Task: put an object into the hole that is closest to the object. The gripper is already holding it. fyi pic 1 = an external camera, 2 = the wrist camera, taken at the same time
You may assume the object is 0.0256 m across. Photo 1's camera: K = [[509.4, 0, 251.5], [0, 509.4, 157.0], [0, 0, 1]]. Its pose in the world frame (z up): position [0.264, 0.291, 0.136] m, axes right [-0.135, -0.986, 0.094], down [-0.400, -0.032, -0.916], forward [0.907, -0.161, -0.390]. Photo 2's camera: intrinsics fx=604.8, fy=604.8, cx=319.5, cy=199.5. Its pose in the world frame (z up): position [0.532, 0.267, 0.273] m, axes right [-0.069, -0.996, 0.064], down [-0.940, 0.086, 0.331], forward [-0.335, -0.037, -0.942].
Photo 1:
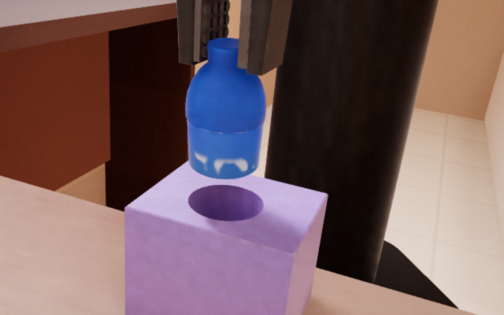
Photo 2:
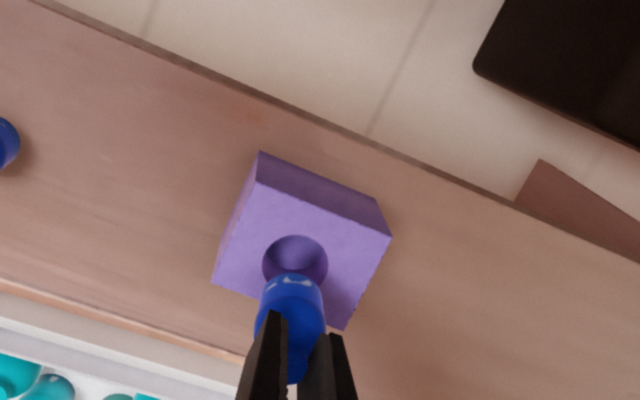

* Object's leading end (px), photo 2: (291, 298)
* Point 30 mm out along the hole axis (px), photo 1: (232, 123)
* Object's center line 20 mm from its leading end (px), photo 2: (290, 330)
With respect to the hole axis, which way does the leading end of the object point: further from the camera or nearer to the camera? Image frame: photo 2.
Nearer
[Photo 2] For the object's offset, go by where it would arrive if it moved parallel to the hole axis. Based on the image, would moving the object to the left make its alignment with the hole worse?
Yes
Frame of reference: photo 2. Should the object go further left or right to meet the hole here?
right
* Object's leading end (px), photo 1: (224, 162)
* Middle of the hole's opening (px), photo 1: (226, 201)
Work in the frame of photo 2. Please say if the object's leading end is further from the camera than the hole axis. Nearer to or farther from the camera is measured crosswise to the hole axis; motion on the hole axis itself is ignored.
Yes
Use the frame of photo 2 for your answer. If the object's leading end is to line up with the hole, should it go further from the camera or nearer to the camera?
Nearer
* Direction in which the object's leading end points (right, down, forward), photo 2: [-0.02, -0.42, 0.91]
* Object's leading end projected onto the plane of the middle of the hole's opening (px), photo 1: (220, 208)
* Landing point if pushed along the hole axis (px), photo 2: (290, 277)
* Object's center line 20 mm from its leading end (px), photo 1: (226, 108)
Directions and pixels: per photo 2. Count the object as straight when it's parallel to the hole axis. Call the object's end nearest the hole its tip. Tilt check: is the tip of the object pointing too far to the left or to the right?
right
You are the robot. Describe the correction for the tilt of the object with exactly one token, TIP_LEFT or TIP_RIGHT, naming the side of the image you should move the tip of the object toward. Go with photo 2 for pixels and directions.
TIP_LEFT
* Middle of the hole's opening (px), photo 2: (295, 265)
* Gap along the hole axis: 18 mm
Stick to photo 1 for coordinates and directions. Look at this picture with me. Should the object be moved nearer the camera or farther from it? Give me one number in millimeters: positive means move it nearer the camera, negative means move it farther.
-5 mm
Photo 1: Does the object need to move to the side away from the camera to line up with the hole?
Yes
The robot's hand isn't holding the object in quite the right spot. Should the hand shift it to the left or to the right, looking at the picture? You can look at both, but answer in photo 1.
It should shift it to the right.
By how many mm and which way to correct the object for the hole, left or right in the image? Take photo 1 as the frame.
2 mm right
